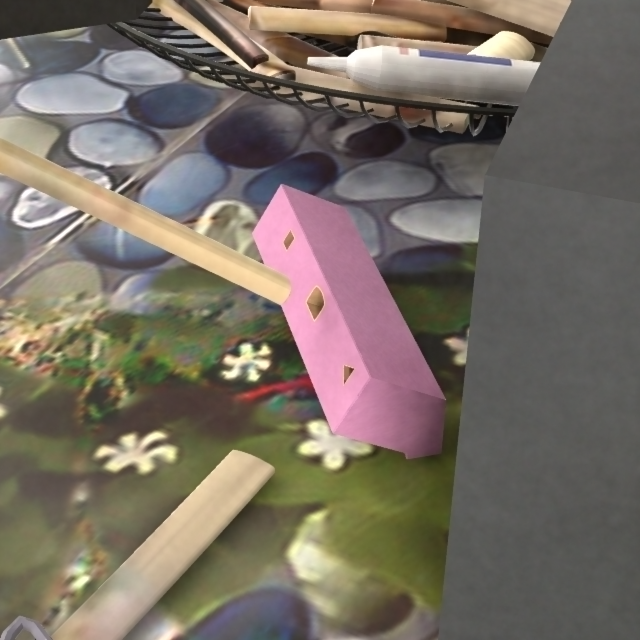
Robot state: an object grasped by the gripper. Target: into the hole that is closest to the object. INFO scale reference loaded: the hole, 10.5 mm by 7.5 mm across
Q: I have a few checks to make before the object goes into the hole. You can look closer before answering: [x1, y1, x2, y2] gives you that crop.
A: [190, 180, 380, 370]
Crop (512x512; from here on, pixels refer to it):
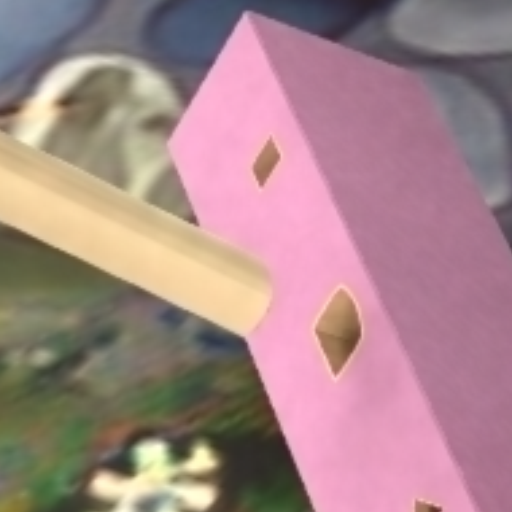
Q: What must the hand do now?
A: Swing the object's back end 7° toward the bottom of the picture and 3° toward the viewer, pivoting on its leading end. Move the object 1 mm toward the bottom of the picture and 2 mm away from the viewer. Then push it straight in.
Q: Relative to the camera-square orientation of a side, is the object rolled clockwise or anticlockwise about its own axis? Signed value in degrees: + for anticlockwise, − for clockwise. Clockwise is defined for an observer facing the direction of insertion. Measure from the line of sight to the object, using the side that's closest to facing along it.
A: -25
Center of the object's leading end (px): [258, 296]
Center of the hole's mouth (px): [339, 329]
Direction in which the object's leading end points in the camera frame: [0.81, 0.38, 0.44]
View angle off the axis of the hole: 61°
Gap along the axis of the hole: 13 mm
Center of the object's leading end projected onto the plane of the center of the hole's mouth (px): [349, 326]
